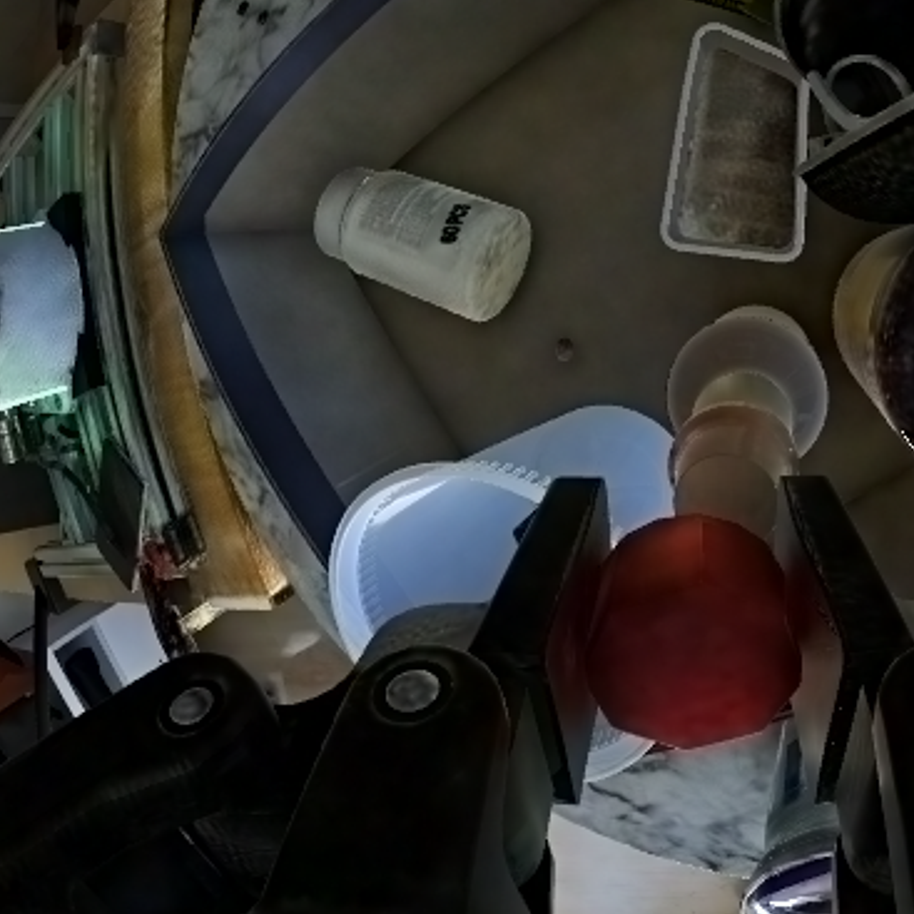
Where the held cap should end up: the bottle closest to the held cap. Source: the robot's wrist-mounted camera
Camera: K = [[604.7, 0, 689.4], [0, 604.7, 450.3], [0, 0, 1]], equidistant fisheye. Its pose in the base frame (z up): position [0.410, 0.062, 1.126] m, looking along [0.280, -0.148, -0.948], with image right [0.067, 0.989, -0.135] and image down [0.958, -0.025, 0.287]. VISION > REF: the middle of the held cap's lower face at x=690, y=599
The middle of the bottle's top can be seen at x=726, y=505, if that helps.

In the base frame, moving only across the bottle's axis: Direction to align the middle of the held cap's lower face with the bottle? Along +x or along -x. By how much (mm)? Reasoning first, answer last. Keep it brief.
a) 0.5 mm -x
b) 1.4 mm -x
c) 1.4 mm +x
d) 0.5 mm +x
Move right ≈ 1.9 mm, along [0.26, 0.97, 0.00]
Move farther from the camera ≈ -2.0 mm, along [0.97, -0.26, 0.00]
x: 1.9 × 0.26 + -2.0 × 0.97 = -1.4 mm
=> b
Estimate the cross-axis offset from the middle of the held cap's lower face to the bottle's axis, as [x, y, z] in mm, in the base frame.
[-1.5, 2.3, 0.0]
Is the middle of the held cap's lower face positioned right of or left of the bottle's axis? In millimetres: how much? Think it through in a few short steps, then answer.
Leading end at x=690, y=599, bottle at x=726, y=505
Gap along the axis ≈ 28.3 mm
Pushed straight on, it lands at x=713, y=513
Its miss has a component of 11.0 px left
Scale that way ≈ 5.95 px/mm
Offset = 11.0 / 5.95 = 1.8 mm
=> Left, 1.8 mm
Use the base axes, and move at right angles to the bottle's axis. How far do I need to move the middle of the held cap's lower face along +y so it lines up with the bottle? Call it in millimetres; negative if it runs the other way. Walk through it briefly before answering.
Move right ≈ 1.9 mm, along [0.26, 0.97, 0.00]
Move farther from the camera ≈ -2.0 mm, along [0.97, -0.26, 0.00]
y: 1.9 × 0.97 + -2.0 × -0.26 = 2.4 mm
=> 2.4
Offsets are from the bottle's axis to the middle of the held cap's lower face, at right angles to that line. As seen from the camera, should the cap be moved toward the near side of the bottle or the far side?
near
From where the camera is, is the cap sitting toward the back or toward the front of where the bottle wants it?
back
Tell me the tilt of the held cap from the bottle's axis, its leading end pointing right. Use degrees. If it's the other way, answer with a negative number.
-9
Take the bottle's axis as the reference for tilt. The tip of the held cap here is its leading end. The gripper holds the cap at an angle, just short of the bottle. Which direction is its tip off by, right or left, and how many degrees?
Left, 9 degrees
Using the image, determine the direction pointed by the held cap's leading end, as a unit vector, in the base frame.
[-0.10, -0.14, -0.99]
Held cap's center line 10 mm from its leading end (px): x=691, y=650
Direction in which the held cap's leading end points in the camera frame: [-0.01, -0.37, 0.93]
